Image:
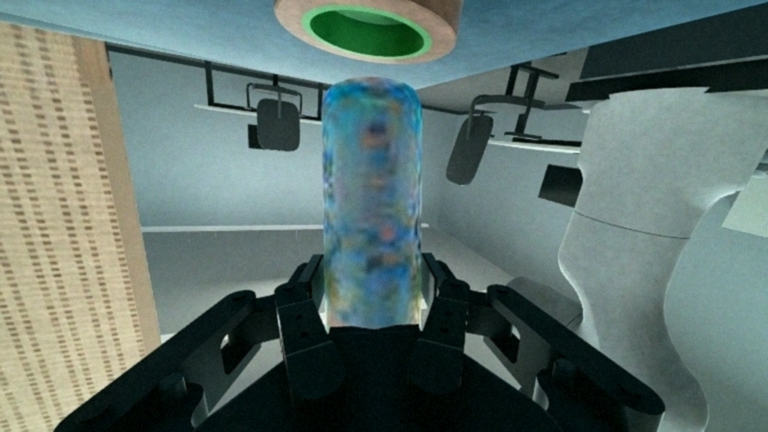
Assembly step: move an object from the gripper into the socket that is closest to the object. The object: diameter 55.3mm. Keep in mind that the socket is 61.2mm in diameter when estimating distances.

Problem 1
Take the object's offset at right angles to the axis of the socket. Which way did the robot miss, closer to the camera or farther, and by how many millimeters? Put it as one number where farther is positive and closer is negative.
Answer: -6.2 mm

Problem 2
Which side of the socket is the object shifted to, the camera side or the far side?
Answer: The camera side, 6.2 mm.

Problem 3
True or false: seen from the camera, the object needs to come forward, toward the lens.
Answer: False

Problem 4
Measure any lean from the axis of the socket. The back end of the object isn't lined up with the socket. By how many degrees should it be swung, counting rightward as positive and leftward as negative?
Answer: -6°

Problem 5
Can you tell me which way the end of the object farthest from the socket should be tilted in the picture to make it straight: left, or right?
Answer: Left

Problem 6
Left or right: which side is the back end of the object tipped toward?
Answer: Right

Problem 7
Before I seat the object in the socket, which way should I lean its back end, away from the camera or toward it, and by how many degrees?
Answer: Away from the camera, by 15 degrees.

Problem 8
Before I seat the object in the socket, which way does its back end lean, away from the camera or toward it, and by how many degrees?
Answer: Toward the camera, by 15 degrees.

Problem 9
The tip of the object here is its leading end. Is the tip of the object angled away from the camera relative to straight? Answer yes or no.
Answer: yes

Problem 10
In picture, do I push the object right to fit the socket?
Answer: No

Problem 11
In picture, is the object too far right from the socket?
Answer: Yes

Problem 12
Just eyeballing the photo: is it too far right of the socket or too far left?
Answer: It's too far right.
